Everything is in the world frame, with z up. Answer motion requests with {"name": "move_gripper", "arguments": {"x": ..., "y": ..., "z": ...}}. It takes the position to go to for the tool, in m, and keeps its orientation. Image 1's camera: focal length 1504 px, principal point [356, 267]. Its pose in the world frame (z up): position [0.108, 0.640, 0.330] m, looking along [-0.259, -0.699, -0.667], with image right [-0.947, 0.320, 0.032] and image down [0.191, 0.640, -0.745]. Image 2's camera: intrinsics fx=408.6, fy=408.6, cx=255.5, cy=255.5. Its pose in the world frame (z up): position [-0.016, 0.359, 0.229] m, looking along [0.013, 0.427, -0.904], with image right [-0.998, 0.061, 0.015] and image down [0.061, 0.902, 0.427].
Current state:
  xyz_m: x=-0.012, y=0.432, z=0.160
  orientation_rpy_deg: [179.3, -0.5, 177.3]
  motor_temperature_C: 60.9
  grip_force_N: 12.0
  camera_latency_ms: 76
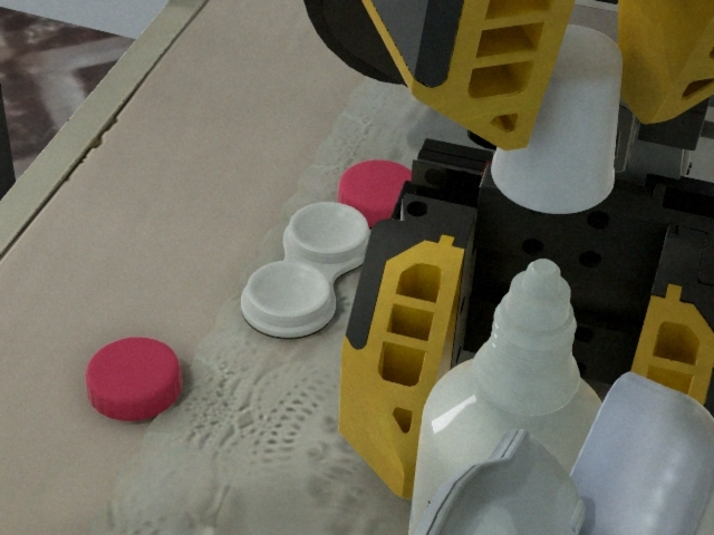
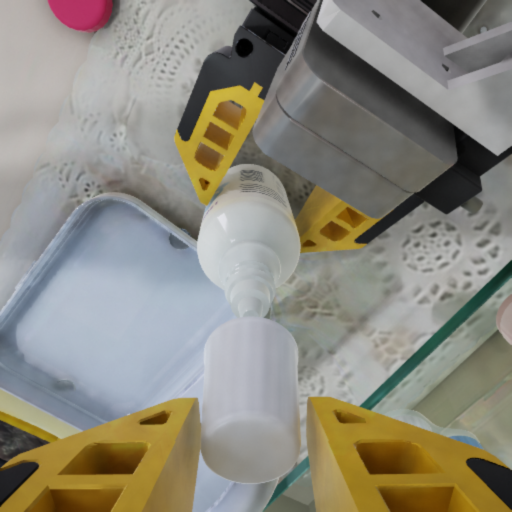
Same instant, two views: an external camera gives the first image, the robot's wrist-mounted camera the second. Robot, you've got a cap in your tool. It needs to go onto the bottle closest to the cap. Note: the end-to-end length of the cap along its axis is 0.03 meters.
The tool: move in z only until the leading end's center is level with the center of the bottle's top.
{"name": "move_gripper", "arguments": {"x": -0.012, "y": 0.432, "z": 0.138}}
